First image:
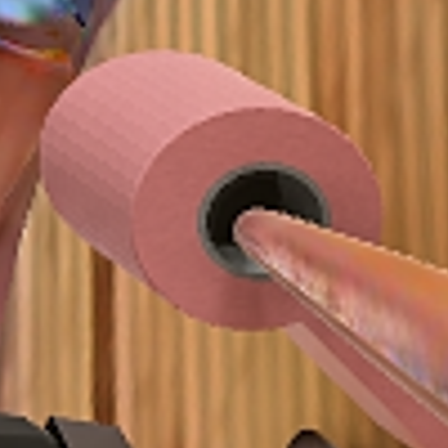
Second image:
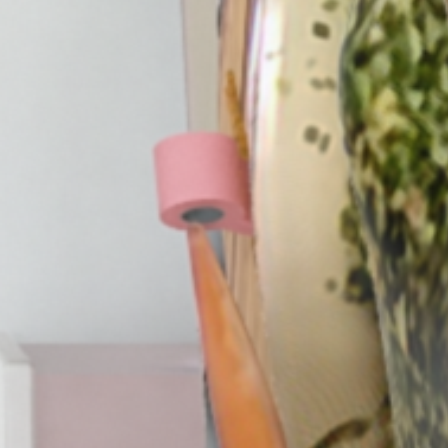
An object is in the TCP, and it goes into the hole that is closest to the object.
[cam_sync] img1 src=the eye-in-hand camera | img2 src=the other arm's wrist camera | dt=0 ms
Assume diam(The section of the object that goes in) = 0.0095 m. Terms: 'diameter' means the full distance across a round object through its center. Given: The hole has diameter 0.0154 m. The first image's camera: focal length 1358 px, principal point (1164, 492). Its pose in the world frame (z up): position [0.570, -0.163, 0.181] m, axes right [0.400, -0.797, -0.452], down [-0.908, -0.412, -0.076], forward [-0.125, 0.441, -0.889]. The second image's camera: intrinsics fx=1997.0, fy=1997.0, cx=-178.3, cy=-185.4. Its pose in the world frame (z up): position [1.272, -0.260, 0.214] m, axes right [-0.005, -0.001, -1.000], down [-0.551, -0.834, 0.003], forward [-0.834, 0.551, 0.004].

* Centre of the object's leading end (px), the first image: (247, 224)
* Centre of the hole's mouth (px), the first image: (266, 222)
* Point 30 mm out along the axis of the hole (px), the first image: (379, 294)
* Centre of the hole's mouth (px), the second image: (202, 215)
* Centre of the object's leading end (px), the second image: (193, 223)
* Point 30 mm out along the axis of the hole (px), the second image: (210, 289)
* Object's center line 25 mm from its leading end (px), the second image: (209, 284)
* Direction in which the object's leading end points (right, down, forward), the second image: [-0.15, -0.83, 0.53]
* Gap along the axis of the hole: 3 mm
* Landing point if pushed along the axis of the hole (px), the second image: (192, 215)
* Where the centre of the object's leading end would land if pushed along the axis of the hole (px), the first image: (237, 217)
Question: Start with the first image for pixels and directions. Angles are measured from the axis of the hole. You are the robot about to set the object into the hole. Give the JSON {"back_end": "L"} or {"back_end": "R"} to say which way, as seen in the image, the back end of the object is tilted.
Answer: {"back_end": "R"}
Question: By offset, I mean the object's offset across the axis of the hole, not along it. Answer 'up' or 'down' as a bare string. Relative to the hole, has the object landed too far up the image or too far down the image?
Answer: up
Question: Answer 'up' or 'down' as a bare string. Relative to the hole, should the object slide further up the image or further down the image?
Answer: down
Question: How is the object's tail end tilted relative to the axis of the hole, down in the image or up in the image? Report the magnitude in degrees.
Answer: 7° down
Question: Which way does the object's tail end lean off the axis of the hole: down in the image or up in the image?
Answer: Down
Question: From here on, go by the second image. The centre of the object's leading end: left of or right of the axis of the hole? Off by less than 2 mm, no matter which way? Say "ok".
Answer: Left
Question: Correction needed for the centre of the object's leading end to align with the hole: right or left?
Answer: Right
